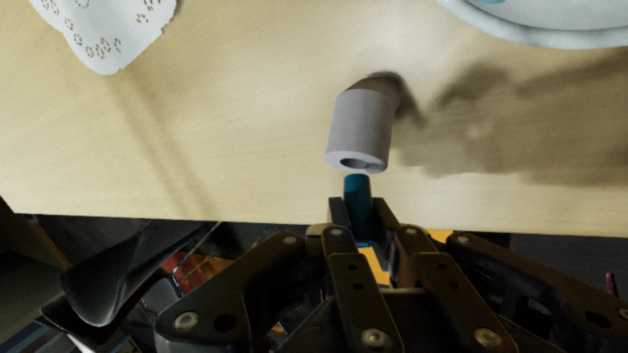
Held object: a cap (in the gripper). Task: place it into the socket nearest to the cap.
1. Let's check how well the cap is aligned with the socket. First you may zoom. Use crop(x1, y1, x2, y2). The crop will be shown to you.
crop(290, 110, 450, 270)
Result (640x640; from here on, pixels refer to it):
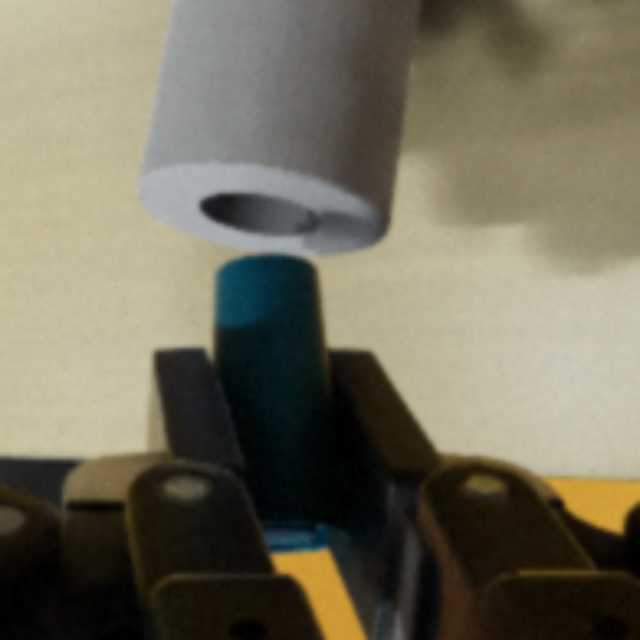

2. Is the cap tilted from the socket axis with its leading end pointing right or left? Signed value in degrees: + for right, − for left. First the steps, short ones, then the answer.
Leading end at (266, 273)
30 mm back along its center line: (275, 496)
If it were straight, that would be at (230, 497)
The difference has a component of 43.2 px right
At about 8.07 px/mm, that's 43.2 / 8.07 = 5.4 mm
Its rear end leans asin(5.4 / 30) = 10° that way, so its leading end points left
Answer: -10

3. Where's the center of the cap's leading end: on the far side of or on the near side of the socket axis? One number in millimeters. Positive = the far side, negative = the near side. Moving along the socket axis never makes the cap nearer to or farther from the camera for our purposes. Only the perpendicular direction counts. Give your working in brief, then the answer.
Leading end at (266, 273), socket at (260, 215)
Gap along the axis ≈ 9.2 mm
Pushed straight in, it lands at (276, 208)
Its miss has a component of 9.0 px to the near side
Scale that way ≈ 2.37 px/mm
Offset = 9.0 / 2.37 = 3.8 mm
Answer: -3.8

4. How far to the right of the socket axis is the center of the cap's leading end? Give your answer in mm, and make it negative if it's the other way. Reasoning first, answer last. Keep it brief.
Leading end at (266, 273), socket at (260, 215)
Gap along the axis ≈ 9.2 mm
Pushed straight in, it lands at (276, 208)
Its miss has a component of 15.0 px right
Scale that way ≈ 7.39 px/mm
Offset = 15.0 / 7.39 = 2.0 mm
Answer: 2.0

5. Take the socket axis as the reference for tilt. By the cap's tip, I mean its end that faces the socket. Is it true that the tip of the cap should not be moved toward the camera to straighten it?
No
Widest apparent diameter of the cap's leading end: 106 px
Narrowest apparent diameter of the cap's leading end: 41 px
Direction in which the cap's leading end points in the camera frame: [0.02, -0.92, 0.40]
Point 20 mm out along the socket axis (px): (237, 355)
